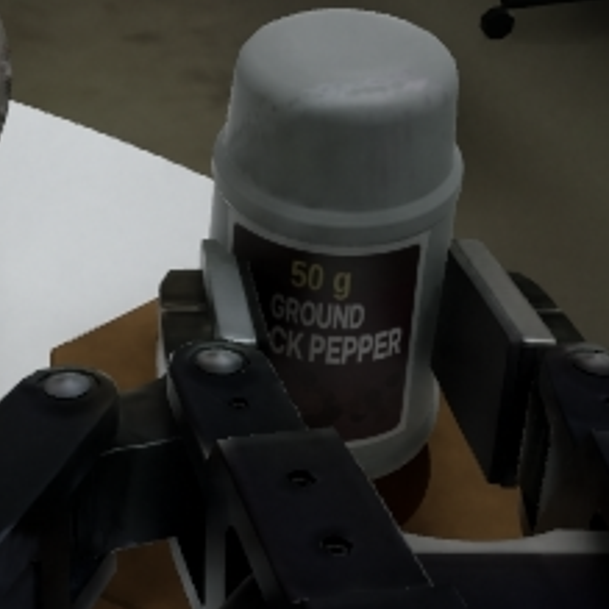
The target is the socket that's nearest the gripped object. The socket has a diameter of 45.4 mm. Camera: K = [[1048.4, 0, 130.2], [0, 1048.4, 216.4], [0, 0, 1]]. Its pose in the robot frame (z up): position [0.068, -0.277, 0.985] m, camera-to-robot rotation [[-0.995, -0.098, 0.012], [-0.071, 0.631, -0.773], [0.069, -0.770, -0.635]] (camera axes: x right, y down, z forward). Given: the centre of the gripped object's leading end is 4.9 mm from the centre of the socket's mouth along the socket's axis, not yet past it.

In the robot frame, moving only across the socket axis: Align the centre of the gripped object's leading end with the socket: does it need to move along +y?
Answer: Yes

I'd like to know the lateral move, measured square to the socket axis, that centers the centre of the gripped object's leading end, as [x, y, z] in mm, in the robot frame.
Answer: [1.1, 6.9, 0.0]

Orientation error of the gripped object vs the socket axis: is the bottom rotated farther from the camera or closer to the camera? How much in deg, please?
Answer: Closer, 1°

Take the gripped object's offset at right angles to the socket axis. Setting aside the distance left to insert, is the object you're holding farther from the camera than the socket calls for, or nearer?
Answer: Farther

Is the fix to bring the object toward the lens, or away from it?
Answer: Toward the lens, 7.0 mm.

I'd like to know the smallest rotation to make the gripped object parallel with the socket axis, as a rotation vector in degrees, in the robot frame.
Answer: [-3, -6, 0]

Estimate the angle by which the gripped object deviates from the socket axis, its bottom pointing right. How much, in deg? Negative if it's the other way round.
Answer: 6
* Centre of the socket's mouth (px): [303, 438]
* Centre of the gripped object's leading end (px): [311, 392]
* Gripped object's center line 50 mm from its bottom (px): [336, 162]
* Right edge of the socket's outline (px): [429, 477]
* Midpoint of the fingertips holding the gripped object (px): [327, 299]
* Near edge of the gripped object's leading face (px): [286, 484]
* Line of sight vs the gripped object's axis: 45°
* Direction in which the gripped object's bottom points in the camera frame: [0.03, 0.81, 0.59]
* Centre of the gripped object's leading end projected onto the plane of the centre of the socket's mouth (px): [306, 409]
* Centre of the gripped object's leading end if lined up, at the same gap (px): [307, 421]
